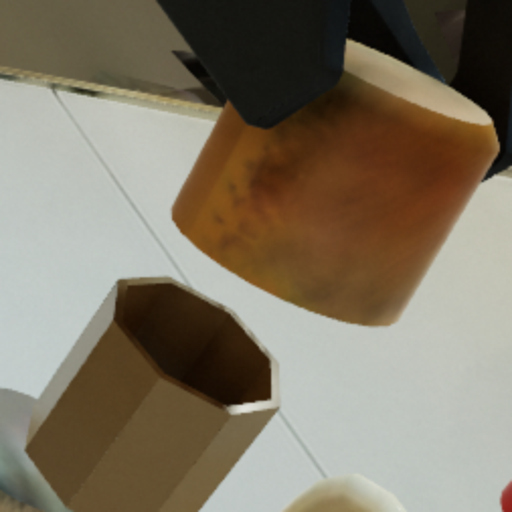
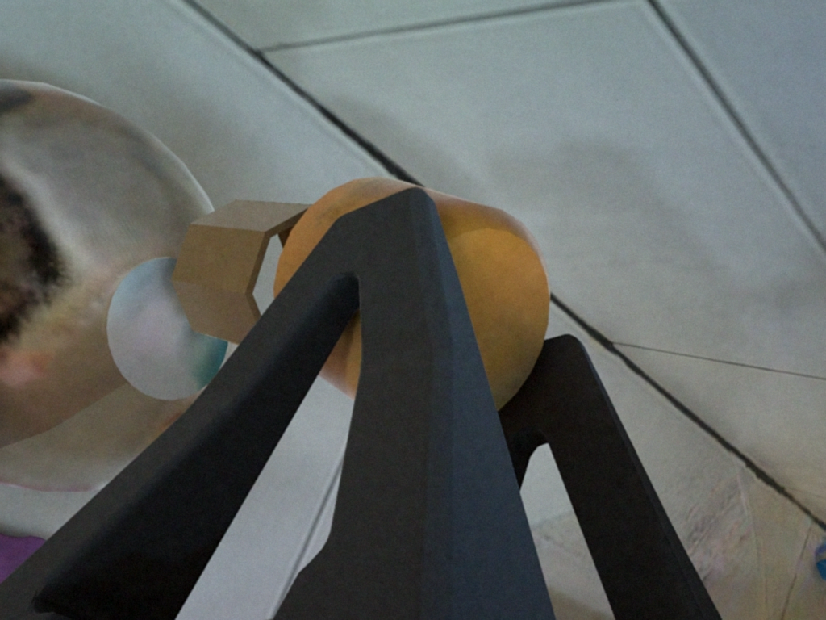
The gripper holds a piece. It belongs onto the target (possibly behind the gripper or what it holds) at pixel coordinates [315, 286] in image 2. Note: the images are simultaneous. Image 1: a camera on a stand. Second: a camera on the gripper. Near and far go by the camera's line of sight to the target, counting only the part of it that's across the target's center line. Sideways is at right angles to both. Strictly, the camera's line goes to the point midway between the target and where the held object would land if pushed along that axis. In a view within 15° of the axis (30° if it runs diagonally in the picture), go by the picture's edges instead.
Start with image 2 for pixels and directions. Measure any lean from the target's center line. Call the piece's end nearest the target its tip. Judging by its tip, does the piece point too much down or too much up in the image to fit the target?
up
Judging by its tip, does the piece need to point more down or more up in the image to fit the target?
down
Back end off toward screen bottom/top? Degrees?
Toward screen bottom, 11°
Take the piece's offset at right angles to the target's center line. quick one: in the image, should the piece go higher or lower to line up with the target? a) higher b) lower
b
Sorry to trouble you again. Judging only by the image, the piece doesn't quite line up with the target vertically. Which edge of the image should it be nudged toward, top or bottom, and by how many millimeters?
Bottom, 2.3 mm
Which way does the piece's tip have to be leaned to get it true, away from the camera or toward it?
Toward
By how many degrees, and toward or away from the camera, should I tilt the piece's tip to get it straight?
5 degrees, toward the camera.
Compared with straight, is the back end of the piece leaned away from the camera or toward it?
Toward the camera
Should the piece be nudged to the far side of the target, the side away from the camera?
Yes
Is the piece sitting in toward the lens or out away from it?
in
